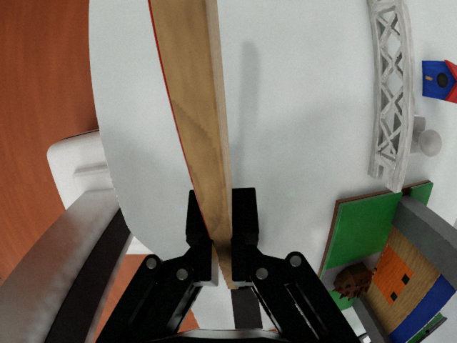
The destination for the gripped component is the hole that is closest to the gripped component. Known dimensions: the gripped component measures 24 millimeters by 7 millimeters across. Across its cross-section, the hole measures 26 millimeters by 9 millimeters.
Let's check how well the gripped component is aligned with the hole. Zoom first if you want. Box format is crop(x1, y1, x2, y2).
crop(170, 190, 290, 310)
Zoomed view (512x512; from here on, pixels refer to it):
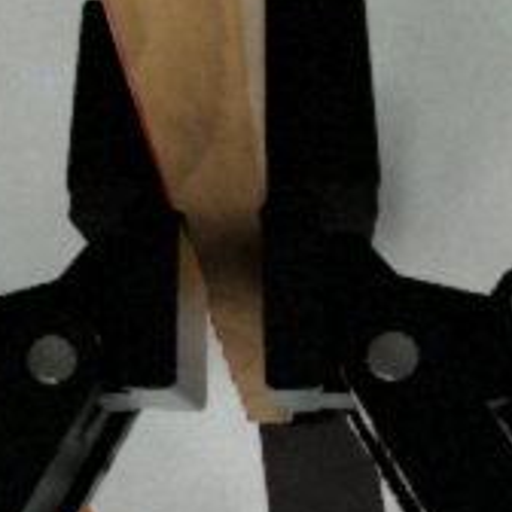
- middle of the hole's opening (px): (301, 346)
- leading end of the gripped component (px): (269, 351)
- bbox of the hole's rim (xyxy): [265, 270, 340, 426]
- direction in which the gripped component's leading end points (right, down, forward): [0.06, 0.68, 0.73]

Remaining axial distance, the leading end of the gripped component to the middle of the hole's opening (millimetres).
Can't tell exactly when looking along the axis: roughly 0 to 12 mm. A look from the side would settle it.
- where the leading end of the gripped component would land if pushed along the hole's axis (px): (270, 354)

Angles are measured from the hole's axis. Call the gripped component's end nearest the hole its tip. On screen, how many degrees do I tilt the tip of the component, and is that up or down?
3°, up

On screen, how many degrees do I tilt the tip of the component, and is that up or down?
3°, up

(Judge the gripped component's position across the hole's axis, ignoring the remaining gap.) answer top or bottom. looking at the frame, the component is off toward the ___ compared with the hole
bottom

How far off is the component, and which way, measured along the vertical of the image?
1.2 mm toward the bottom

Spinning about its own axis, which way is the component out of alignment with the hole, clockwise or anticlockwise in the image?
It's out clockwise.

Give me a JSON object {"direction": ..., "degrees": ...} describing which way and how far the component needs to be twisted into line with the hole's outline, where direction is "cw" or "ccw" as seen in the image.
{"direction": "ccw", "degrees": 6}

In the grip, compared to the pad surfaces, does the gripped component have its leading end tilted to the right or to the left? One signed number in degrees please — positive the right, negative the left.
0

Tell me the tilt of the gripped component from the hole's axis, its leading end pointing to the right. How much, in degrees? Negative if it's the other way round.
1

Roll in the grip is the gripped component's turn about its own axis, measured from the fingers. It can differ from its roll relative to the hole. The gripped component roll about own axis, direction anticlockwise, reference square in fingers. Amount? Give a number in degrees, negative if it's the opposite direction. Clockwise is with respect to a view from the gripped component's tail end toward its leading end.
-1
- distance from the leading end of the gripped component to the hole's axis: 5.3 mm
